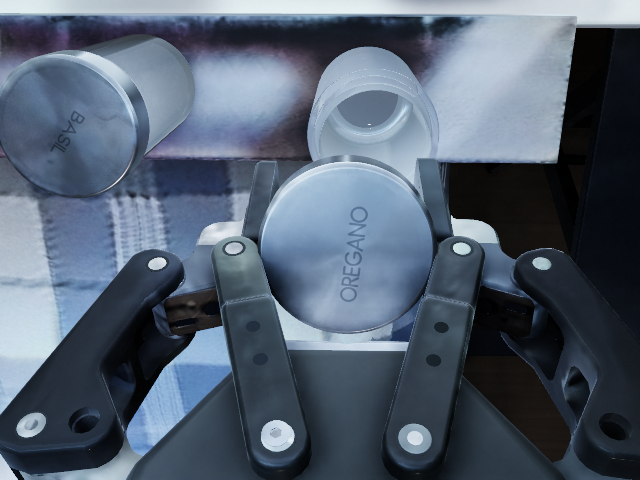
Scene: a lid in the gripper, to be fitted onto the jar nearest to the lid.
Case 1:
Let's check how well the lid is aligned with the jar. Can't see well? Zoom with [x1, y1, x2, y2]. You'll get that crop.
[150, 20, 540, 410]
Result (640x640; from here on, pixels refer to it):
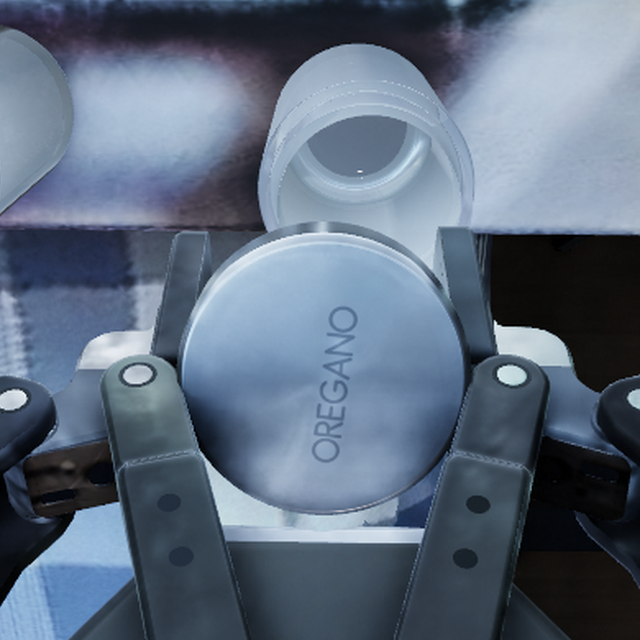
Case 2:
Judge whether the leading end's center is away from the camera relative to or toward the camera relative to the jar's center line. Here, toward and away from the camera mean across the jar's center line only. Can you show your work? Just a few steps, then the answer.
Leading end at [323, 357], jar at [368, 207]
Gap along the axis ≈ 33.9 mm
Pushed straight on, it lands at [322, 291]
Its miss has a component of 79.2 px away from the camera
Scale that way ≈ 5.12 px/mm
Offset = 79.2 / 5.12 = 15.5 mm
Answer: away
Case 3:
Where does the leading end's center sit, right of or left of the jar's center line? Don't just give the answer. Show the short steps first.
Leading end at [323, 357], jar at [368, 207]
Gap along the axis ≈ 33.9 mm
Pushed straight on, it lands at [322, 291]
Its miss has a component of 52.5 px left
Scale that way ≈ 5.32 px/mm
Offset = 52.5 / 5.32 = 9.9 mm
Answer: left
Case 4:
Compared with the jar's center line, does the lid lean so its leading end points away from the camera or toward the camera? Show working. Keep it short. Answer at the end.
Leading end at [323, 357]
10 mm back along its center line: [323, 374]
If it were straight, that would be at [323, 381]
The difference has a component of 6.3 px toward the camera
At about 6.0 px/mm, that's 6.3 / 6.0 = 1.0 mm
Its back end leans asin(1.0 / 10) = 6° that way, so its leading end points away from the camera
Answer: away
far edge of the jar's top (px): [375, 306]
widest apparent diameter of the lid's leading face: 275 px
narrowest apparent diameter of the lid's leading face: 263 px
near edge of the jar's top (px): [361, 102]
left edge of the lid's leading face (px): [187, 367]
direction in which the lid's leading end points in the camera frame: [0.03, -0.28, 0.96]
